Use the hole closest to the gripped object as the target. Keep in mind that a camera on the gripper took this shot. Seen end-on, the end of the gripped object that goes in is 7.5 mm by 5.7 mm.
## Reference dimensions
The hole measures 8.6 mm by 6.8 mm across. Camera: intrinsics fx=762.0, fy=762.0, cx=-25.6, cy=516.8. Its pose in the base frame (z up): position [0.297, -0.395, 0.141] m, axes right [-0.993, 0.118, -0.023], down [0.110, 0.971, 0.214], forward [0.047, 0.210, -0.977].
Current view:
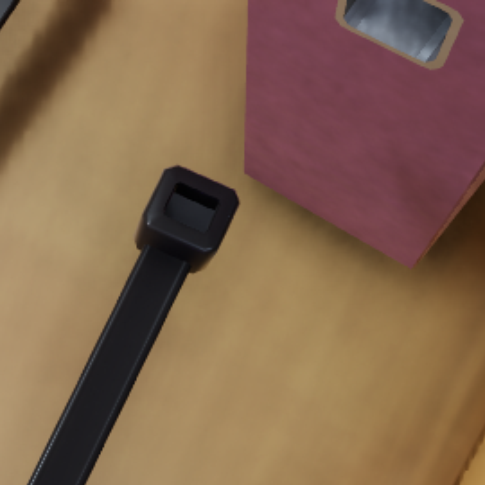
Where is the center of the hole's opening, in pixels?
[394, 18]
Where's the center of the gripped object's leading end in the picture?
[202, 185]
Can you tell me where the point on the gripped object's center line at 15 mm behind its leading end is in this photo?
[121, 335]
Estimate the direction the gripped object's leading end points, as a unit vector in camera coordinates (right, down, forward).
[0.47, -0.88, -0.07]
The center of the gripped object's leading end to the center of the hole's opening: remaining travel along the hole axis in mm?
17.3 mm
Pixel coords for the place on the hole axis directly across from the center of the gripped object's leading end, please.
[256, 206]
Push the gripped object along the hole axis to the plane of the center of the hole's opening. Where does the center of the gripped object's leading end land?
[330, 7]
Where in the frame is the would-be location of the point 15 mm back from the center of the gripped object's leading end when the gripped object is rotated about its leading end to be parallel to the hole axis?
[101, 326]
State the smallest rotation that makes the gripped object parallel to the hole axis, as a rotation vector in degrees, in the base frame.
[-5, 5, -7]
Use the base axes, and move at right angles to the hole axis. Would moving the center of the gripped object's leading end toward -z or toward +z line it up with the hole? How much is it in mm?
4.2 mm +z
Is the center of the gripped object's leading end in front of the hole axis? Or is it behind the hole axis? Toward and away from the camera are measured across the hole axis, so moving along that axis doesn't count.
Behind
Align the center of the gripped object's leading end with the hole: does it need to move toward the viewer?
Yes
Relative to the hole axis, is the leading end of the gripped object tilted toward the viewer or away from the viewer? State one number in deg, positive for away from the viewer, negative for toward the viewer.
6
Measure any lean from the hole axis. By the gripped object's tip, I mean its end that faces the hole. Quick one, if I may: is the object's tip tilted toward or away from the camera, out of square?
Away
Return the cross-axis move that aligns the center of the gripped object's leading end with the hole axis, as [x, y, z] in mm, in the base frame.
[-3.2, 2.9, 4.2]
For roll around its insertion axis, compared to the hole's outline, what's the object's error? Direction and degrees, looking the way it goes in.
Clockwise 13°
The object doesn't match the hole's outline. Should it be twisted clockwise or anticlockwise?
anticlockwise
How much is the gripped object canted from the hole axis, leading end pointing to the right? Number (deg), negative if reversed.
-8
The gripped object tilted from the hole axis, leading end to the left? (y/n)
Yes
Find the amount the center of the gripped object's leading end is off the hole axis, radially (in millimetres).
6.1
